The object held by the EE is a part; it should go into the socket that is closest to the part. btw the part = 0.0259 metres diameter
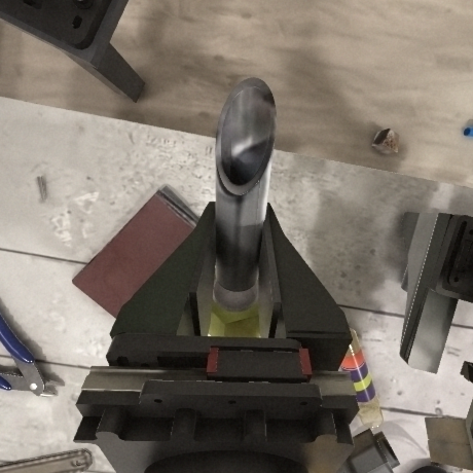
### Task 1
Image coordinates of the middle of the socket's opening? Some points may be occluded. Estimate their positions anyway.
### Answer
[235, 289]
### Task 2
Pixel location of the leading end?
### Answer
[237, 274]
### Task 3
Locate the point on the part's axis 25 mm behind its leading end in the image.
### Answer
[238, 244]
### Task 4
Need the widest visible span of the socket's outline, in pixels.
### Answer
43 px
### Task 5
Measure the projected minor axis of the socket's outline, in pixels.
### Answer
38 px
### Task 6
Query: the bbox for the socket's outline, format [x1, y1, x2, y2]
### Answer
[213, 271, 257, 309]
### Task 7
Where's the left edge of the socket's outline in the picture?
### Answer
[214, 288]
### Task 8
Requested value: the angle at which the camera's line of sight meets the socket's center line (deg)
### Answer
34 deg
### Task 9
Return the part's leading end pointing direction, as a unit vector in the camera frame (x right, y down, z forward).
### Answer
[-0.07, 0.83, 0.55]
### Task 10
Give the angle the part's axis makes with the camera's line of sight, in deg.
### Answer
41 deg
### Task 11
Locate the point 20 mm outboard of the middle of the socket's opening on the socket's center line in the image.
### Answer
[237, 270]
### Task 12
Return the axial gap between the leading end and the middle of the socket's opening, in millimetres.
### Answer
16.0 mm
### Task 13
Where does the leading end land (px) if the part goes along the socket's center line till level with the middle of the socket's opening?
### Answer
[236, 289]
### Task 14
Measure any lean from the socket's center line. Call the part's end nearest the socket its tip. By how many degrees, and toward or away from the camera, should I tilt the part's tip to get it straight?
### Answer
4 degrees, away from the camera.
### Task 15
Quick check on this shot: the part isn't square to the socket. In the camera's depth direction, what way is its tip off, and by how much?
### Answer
Toward the camera, 4°
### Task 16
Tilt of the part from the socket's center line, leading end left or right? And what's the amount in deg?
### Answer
Right, 1 deg
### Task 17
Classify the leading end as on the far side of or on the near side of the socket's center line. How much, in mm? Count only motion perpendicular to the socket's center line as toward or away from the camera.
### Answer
Near side, 0.1 mm
